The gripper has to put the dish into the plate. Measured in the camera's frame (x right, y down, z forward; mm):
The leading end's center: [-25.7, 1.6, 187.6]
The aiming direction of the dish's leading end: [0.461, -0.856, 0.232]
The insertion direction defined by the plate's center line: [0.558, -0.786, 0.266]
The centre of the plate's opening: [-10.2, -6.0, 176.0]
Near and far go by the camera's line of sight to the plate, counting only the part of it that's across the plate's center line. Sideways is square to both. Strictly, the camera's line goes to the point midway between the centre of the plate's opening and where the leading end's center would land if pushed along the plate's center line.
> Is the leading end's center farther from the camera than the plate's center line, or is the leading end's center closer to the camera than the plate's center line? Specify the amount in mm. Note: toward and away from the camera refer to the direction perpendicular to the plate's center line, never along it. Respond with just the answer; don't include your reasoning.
16 mm farther

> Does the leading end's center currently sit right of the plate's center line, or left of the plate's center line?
left

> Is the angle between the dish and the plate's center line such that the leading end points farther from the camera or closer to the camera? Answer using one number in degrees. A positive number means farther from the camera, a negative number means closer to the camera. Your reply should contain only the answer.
-1.3

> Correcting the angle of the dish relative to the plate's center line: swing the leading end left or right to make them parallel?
right
